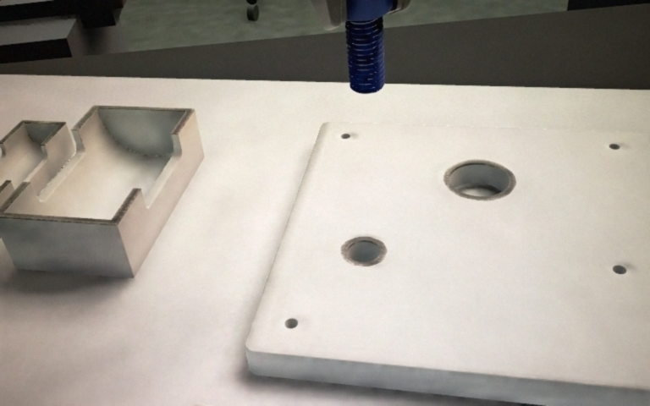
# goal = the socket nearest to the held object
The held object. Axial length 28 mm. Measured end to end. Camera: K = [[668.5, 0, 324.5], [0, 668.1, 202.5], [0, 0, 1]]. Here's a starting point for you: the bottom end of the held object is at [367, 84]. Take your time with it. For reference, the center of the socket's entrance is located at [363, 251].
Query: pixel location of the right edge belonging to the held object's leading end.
[385, 83]
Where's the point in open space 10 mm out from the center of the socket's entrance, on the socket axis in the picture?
[362, 223]
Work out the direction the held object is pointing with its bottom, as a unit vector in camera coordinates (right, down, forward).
[0.09, 0.69, 0.72]
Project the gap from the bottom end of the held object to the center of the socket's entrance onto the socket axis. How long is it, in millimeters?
53.4 mm
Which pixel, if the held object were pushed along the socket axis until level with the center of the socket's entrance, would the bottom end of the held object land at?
[374, 259]
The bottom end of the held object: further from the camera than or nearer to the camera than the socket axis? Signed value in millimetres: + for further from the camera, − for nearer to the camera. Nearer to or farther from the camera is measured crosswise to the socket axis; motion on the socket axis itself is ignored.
-3.7
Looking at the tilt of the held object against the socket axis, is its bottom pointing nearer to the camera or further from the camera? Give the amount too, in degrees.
further, 9 degrees
